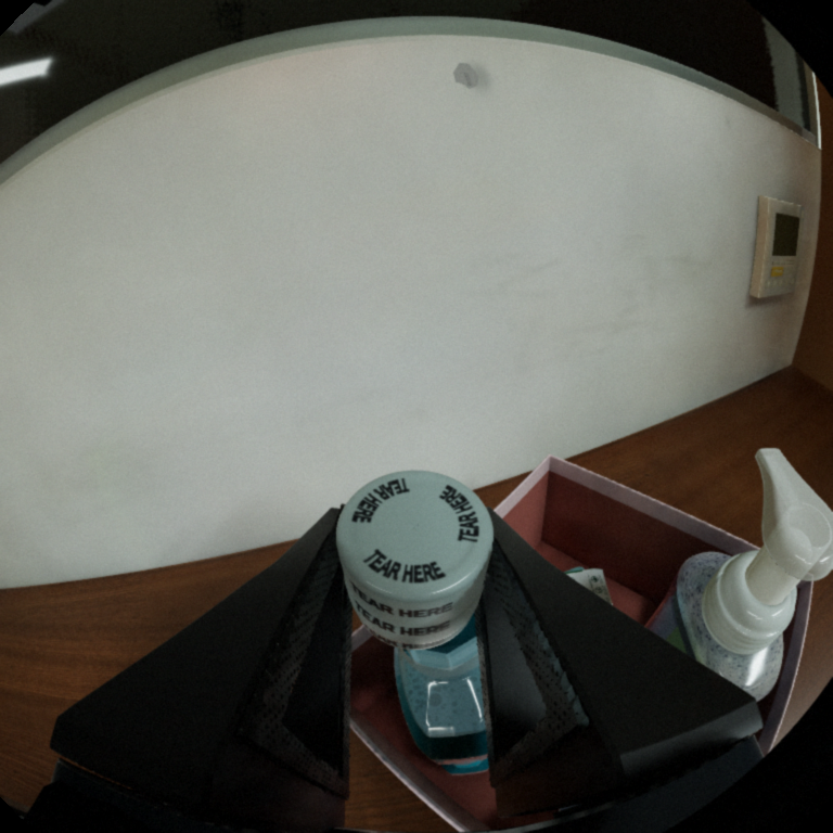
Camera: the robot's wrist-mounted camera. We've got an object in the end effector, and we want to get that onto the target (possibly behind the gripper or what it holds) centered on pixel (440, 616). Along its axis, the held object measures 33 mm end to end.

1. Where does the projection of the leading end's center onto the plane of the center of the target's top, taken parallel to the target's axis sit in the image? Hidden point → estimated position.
(420, 611)
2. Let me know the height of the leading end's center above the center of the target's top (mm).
10
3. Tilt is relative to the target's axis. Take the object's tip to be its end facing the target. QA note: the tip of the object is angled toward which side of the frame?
Left
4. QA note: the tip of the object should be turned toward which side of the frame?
Right
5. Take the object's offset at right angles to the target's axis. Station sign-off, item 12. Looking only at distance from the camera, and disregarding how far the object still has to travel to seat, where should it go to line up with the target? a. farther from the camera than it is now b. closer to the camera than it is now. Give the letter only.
b
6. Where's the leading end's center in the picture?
(414, 593)
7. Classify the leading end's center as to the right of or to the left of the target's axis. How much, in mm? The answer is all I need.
5 mm left
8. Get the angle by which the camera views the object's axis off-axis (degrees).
24
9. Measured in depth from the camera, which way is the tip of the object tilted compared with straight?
Away from the camera
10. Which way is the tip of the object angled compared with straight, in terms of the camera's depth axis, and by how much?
Away from the camera, 7°
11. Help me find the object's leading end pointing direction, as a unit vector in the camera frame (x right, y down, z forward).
[0.00, 0.77, 0.64]
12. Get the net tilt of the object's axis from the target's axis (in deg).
10
